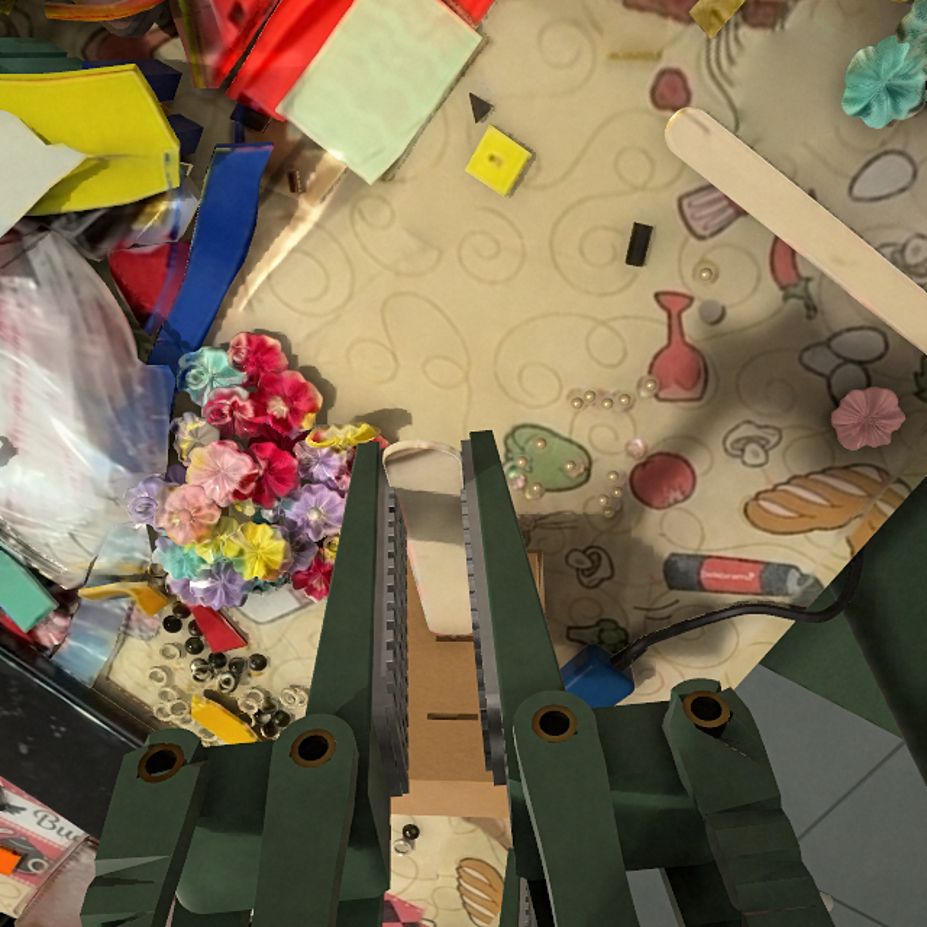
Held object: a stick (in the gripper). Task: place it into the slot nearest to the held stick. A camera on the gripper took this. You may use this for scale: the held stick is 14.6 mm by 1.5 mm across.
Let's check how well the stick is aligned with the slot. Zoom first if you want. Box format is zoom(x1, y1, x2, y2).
zoom(350, 510, 560, 720)
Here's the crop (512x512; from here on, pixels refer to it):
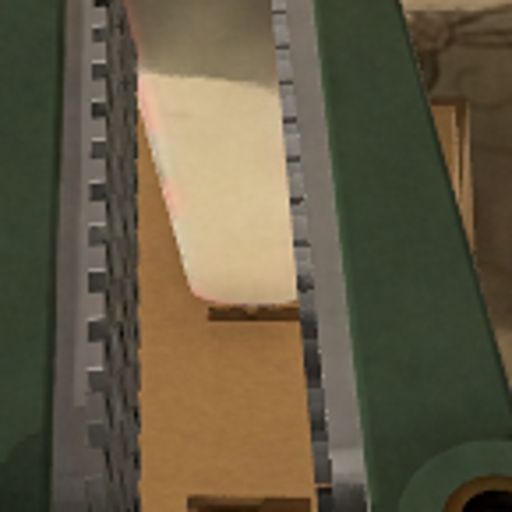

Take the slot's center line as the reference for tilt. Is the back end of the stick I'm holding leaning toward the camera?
Yes.

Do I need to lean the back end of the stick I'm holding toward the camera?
No.

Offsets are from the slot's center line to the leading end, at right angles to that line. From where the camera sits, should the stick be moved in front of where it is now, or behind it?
in front

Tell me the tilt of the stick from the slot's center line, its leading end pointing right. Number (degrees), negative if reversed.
0
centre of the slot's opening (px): (265, 314)
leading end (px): (250, 300)
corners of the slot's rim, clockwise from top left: (207, 306), (324, 307), (323, 322), (206, 321)
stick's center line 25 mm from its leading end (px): (241, 250)
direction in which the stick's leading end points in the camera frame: [0.03, 0.42, 0.91]
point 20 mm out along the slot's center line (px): (248, 226)

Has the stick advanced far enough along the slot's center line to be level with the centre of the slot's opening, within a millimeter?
yes
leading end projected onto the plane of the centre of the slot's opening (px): (250, 301)
